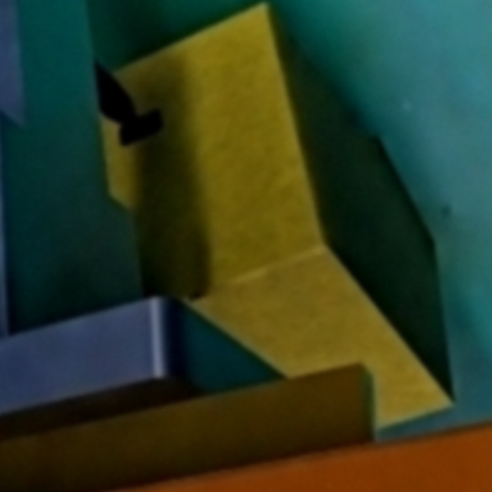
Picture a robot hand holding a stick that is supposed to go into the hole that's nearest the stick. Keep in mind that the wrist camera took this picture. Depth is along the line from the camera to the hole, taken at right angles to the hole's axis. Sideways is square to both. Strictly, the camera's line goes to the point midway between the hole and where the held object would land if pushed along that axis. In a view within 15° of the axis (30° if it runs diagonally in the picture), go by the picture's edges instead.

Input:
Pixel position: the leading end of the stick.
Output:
[133, 124]
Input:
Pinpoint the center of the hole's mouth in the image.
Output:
[140, 128]
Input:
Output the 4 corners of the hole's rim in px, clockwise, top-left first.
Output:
[118, 126], [160, 107], [163, 130], [120, 148]
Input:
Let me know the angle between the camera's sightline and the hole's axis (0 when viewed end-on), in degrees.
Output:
49°
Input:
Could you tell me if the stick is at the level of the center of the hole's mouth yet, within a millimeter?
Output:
Yes
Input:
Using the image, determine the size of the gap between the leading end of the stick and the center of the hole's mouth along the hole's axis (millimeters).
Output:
0.0 mm
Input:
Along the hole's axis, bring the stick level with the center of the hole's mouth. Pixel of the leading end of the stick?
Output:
[133, 124]
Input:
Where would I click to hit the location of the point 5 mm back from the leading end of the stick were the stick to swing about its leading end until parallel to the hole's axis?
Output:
[114, 103]
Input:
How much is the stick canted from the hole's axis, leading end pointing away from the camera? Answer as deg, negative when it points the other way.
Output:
-1
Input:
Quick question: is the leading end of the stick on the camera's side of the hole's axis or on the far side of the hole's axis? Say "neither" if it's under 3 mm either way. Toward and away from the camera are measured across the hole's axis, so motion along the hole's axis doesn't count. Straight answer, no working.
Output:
neither
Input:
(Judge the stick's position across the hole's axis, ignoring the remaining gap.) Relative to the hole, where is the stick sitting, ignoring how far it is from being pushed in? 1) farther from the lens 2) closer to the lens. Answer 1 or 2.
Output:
1
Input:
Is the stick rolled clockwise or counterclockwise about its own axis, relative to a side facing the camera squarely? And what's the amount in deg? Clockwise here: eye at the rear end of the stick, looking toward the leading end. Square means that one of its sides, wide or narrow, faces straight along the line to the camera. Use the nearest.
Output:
Clockwise, 26°
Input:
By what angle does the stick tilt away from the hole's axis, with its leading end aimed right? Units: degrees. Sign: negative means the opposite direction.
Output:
0
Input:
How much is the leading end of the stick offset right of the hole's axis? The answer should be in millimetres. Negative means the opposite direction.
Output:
-0.4
